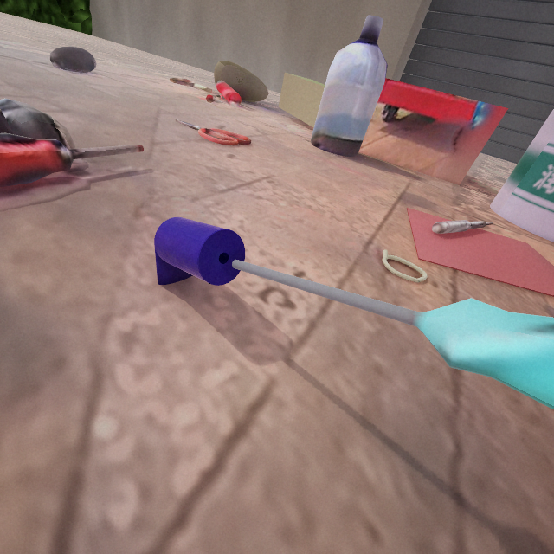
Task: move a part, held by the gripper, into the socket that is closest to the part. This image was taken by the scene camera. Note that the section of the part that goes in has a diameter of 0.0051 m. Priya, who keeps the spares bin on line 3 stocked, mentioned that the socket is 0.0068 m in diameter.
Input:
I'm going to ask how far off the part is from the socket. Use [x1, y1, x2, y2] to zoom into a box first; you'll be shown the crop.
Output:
[180, 210, 280, 310]
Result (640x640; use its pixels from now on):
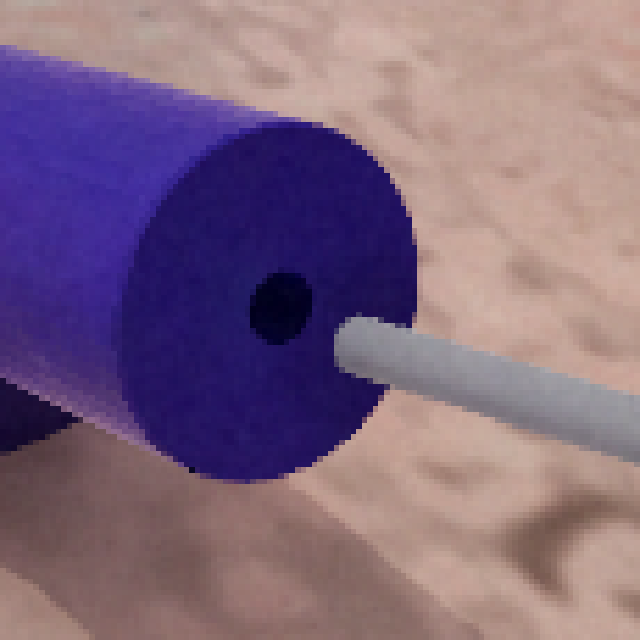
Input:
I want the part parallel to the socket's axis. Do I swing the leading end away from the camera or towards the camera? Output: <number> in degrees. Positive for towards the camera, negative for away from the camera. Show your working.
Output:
Leading end at [356, 344]
30 mm back along its center line: [615, 423]
If it were straight, that would be at [606, 439]
The difference has a component of 3.8 px away from the camera
At about 8.07 px/mm, that's 3.8 / 8.07 = 0.5 mm
Its tail end leans asin(0.5 / 30) = 1° that way, so its leading end points towards the camera
Answer: -1
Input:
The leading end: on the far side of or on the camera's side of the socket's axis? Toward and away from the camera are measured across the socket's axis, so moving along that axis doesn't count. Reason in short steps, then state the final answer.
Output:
Leading end at [356, 344], socket at [281, 307]
Gap along the axis ≈ 8.1 mm
Pushed straight in, it lands at [299, 323]
Its miss has a component of 22.4 px away from the camera
Scale that way ≈ 8.65 px/mm
Offset = 22.4 / 8.65 = 2.6 mm
Answer: Far side
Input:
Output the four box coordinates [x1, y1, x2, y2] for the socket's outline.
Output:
[249, 269, 312, 345]
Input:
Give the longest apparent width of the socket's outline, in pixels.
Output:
76 px
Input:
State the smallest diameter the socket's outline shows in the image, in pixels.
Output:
60 px
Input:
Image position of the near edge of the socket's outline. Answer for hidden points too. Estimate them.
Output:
[252, 296]
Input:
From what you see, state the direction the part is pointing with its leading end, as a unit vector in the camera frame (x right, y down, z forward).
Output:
[-0.76, -0.23, 0.60]
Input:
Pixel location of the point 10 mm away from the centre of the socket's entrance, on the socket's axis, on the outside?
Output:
[352, 334]
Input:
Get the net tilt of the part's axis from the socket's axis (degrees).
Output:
3°
